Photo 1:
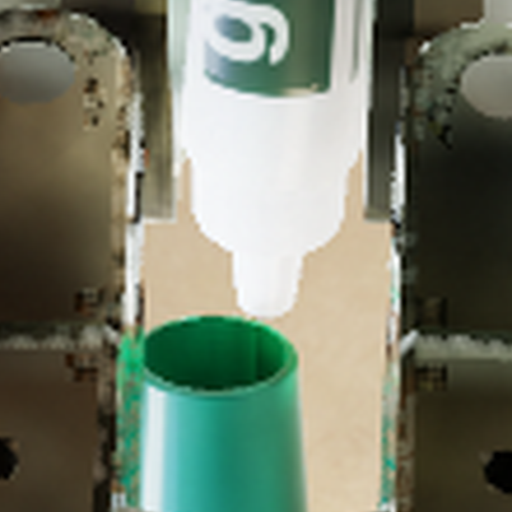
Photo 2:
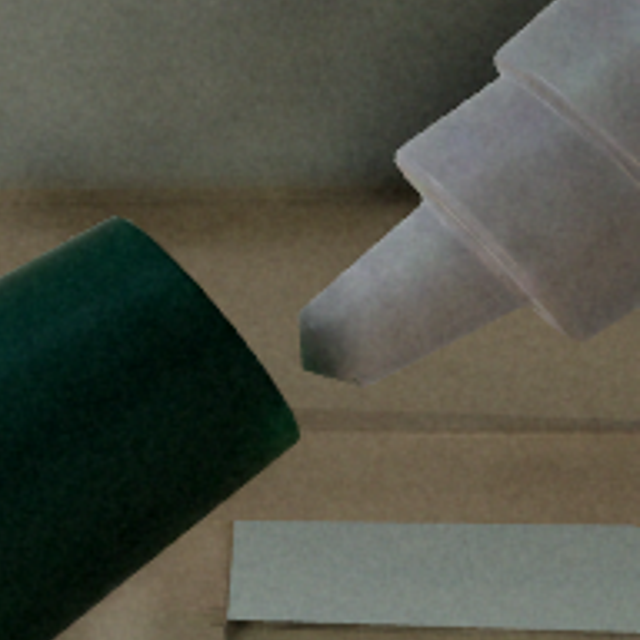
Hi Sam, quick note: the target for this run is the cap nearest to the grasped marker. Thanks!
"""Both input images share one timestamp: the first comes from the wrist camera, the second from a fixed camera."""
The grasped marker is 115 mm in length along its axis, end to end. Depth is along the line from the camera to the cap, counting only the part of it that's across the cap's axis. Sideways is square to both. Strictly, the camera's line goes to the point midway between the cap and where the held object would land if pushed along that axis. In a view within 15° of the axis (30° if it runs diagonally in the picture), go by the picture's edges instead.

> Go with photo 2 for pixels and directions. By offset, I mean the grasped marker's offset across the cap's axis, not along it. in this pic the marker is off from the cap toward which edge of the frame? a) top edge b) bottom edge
b
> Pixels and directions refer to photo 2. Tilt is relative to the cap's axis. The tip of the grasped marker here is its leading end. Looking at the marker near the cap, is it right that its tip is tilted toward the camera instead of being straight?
No
